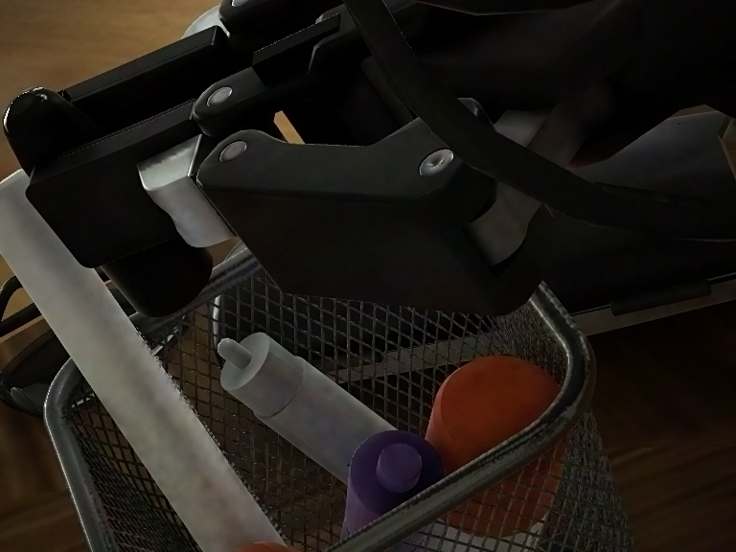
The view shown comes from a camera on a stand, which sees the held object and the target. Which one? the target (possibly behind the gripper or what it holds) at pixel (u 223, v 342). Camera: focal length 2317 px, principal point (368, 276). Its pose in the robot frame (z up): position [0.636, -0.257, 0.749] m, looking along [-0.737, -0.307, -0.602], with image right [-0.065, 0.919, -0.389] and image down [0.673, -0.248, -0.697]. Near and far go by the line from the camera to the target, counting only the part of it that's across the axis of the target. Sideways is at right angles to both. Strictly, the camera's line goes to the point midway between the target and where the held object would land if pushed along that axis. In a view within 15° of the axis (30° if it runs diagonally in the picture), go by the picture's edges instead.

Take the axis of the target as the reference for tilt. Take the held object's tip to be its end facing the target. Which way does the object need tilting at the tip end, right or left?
Left
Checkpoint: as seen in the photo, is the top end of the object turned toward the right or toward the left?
left
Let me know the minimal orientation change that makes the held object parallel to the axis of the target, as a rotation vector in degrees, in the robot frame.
[-5, -4, 0]
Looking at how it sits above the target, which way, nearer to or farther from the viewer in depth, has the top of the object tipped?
Toward the viewer
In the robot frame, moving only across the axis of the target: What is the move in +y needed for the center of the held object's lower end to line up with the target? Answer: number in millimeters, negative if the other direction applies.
-0.8
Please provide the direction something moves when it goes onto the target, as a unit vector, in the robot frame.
[0.00, 0.00, -1.00]
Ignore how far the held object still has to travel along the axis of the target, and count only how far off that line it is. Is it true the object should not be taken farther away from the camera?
No
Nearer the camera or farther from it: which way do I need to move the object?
Farther from it.
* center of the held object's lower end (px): (173, 280)
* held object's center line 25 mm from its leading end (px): (104, 199)
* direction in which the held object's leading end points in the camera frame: [0.47, 0.62, 0.63]
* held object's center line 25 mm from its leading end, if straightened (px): (115, 189)
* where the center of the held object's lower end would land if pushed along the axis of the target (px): (224, 361)
